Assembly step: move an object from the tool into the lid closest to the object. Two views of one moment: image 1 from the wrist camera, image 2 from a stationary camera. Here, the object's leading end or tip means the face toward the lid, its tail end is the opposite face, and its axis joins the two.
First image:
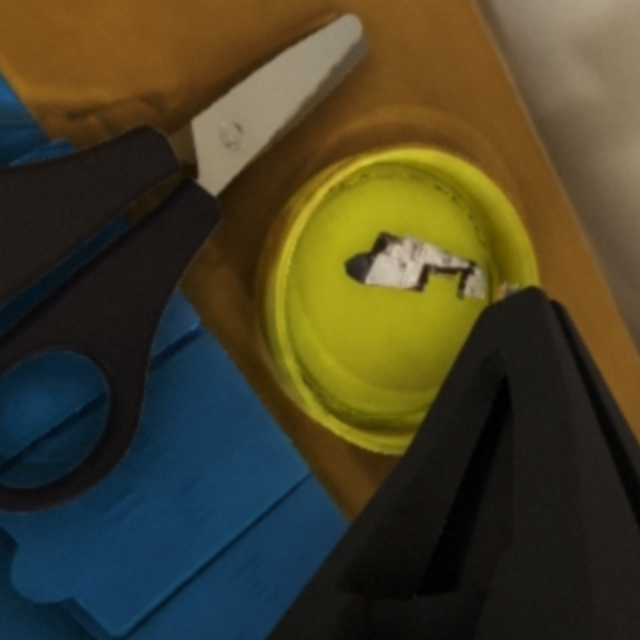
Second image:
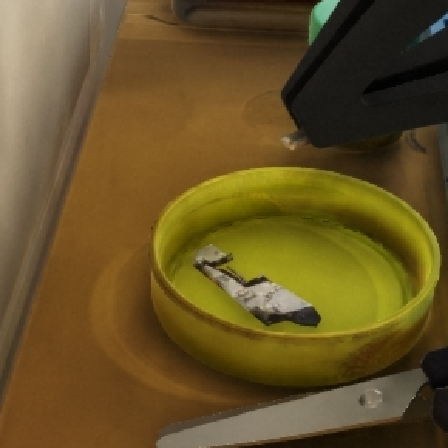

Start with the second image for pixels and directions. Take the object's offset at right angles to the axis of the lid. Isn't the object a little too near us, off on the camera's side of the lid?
Yes

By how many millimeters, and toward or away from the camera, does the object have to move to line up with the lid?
1.3 mm away from the camera.

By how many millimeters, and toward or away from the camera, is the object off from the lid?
1.3 mm toward the camera.
